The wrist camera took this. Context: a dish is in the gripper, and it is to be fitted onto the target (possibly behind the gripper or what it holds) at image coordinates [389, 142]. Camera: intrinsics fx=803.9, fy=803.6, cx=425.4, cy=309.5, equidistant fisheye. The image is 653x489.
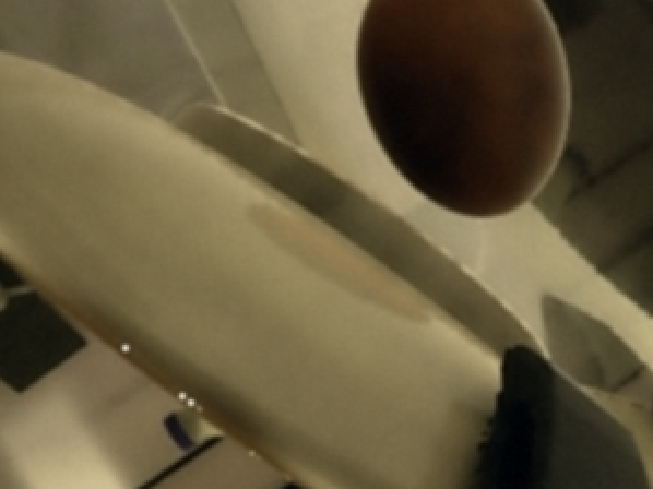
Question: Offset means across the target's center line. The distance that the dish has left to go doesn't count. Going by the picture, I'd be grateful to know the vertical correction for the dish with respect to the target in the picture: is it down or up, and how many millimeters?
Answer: Up, 14.8 mm
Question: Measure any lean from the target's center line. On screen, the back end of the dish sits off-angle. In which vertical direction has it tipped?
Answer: Down
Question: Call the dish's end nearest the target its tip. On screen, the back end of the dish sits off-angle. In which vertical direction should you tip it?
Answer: Up
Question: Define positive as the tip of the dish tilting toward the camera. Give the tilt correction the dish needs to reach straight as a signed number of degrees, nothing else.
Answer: 2
